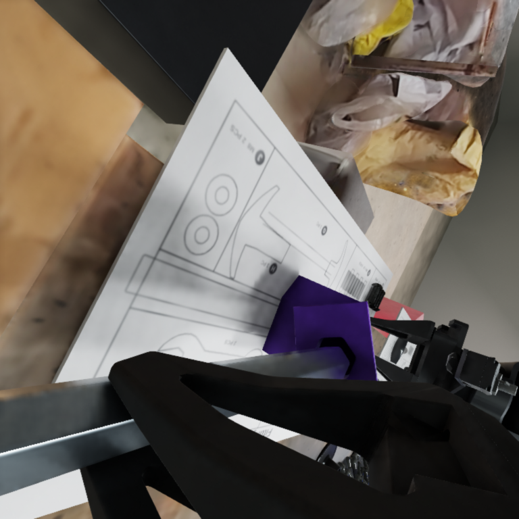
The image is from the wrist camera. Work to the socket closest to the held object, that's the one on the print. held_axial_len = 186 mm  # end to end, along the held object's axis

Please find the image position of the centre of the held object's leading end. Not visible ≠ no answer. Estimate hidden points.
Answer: (333, 362)

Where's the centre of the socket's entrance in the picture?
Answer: (333, 357)

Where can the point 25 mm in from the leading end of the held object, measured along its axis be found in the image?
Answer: (311, 367)

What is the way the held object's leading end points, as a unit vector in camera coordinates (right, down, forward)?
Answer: [0.61, 0.16, 0.78]

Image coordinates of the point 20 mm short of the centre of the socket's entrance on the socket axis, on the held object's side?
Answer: (328, 361)

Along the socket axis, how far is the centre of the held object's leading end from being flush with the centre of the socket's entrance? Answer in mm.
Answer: Hard to tell when looking along the axis: probably 0 to 14 mm. A look from the side would help.

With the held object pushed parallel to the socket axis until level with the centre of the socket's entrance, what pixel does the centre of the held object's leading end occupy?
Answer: (334, 361)

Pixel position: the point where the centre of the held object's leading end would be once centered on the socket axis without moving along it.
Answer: (332, 358)

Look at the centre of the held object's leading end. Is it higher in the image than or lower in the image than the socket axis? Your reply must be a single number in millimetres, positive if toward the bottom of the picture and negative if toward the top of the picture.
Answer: 2

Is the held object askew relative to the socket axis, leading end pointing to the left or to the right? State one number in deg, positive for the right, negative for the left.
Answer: 18

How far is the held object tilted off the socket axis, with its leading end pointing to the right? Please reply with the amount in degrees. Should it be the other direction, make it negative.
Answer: 18

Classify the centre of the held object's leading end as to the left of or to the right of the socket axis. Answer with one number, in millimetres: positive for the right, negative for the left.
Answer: 1

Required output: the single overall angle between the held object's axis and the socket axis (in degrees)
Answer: 18
